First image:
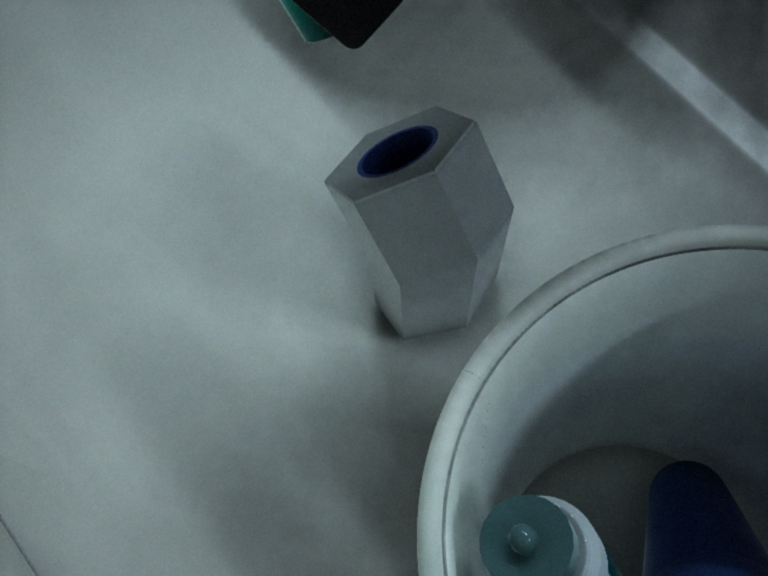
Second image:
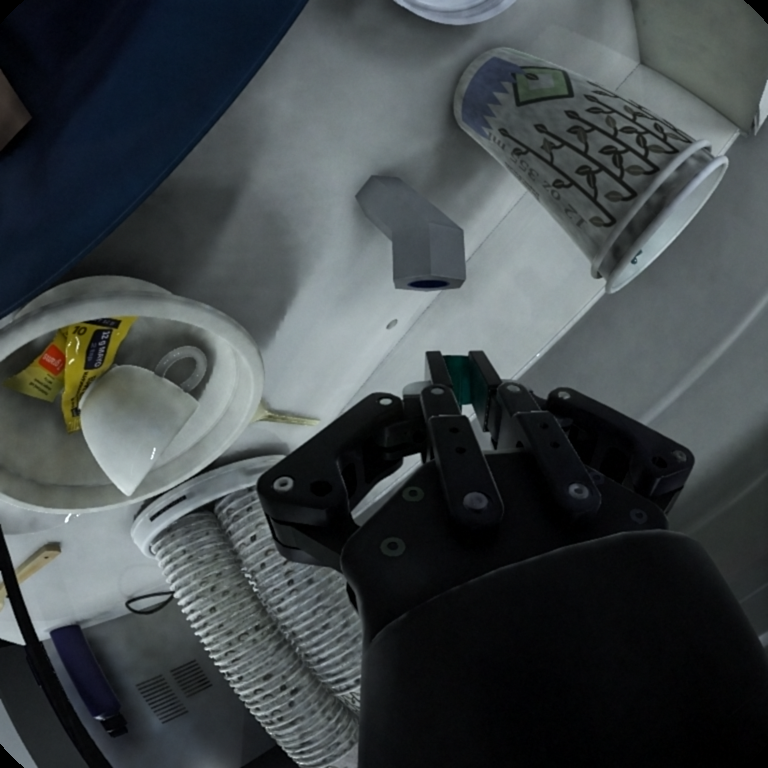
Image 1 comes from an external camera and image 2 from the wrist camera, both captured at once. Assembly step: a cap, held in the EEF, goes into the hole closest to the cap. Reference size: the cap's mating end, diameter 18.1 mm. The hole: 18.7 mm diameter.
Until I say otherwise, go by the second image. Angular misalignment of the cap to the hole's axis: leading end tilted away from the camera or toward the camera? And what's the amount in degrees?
1.3 degrees away
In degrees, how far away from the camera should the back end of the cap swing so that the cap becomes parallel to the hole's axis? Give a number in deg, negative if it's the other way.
1.3
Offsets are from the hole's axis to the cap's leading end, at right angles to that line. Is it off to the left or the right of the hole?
right
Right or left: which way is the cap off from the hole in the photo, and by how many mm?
Right, 12 mm
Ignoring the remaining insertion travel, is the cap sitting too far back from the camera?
No.
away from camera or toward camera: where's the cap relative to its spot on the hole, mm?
toward camera, 3 mm
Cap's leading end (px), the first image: (338, 24)
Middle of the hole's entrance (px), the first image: (397, 151)
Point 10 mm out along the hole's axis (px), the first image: (378, 115)
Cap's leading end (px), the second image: (454, 355)
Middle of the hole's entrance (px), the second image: (428, 284)
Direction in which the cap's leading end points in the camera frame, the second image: [0.01, -1.00, -0.04]
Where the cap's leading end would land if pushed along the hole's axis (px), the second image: (452, 282)
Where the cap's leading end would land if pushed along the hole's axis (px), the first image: (410, 167)
